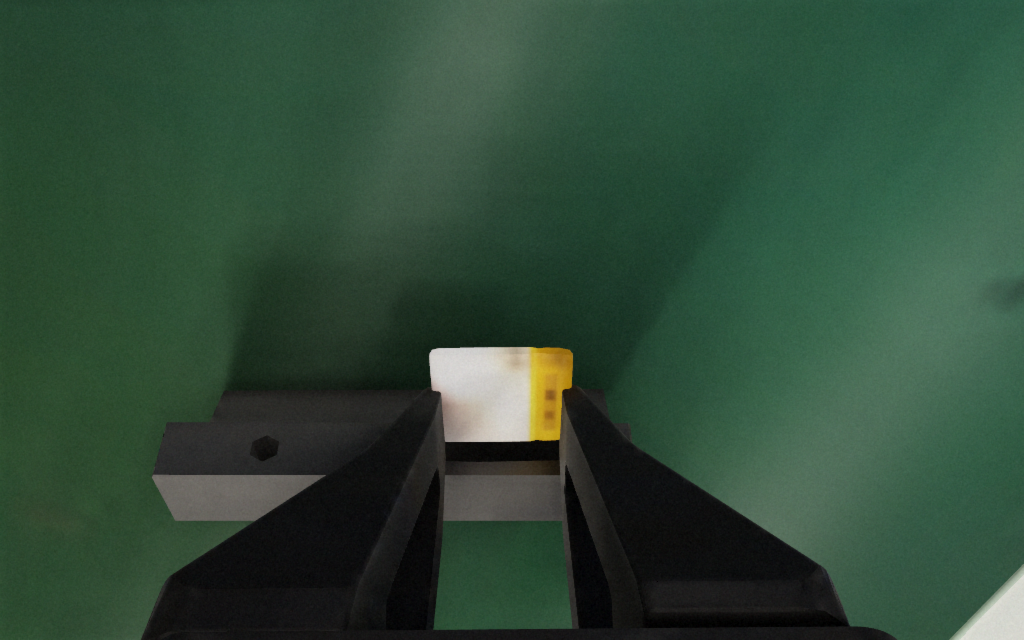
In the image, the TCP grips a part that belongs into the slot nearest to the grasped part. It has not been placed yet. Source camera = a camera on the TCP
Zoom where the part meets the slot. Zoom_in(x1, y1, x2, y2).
zoom_in(390, 210, 650, 470)
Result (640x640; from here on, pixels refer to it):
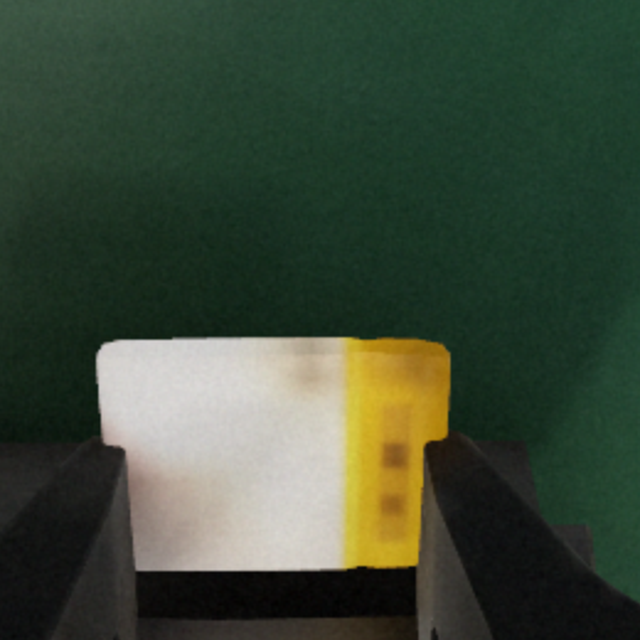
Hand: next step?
Tilt the part's rear end 8° towards the camera, pivoting on its leading end. Then slide it straight in.
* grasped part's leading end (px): (277, 562)
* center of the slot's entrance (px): (270, 587)
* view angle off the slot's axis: 32°
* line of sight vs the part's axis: 41°
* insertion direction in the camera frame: [-0.02, 0.64, 0.76]
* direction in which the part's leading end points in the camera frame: [0.01, 0.75, 0.67]
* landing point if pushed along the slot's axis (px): (276, 584)
